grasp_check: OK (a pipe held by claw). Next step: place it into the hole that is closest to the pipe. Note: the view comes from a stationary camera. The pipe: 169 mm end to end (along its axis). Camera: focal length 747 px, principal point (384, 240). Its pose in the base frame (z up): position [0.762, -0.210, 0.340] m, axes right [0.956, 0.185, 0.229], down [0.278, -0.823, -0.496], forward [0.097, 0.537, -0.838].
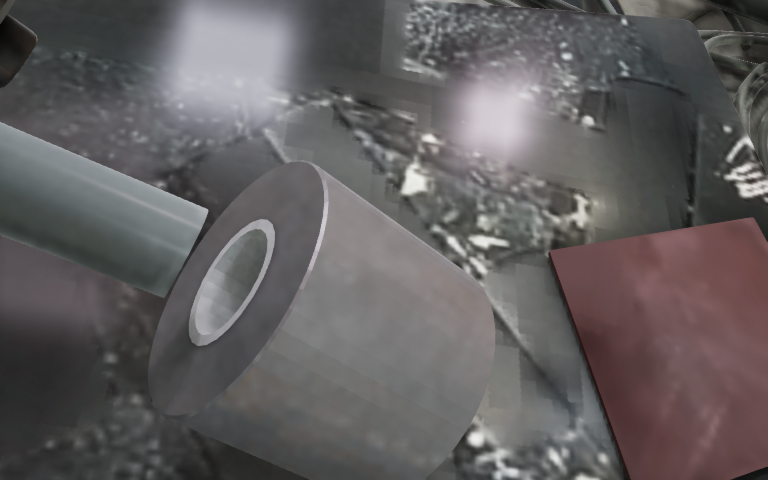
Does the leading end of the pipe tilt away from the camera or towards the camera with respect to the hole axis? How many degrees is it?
Towards, 12.8°

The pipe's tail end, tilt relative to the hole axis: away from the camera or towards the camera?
Away

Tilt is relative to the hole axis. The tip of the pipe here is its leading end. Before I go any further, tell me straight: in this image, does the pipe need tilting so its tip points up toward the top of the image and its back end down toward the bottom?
No

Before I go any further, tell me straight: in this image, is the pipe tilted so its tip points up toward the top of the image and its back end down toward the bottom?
Yes

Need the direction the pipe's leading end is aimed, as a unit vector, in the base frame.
[0.97, 0.02, -0.26]

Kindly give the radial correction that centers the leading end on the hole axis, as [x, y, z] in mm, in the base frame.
[-0.4, -0.1, -0.7]

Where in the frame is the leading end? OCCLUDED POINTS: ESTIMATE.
(189, 254)

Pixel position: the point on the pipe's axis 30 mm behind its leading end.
(50, 200)

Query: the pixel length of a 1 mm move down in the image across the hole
4.4

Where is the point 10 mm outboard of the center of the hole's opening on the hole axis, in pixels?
(193, 259)

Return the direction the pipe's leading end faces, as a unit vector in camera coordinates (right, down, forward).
[0.87, 0.38, 0.32]

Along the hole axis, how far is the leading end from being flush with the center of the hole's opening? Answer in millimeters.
12 mm

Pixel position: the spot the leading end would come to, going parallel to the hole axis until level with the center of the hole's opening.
(232, 279)

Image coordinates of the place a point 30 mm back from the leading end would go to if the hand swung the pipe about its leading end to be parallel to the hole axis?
(62, 182)
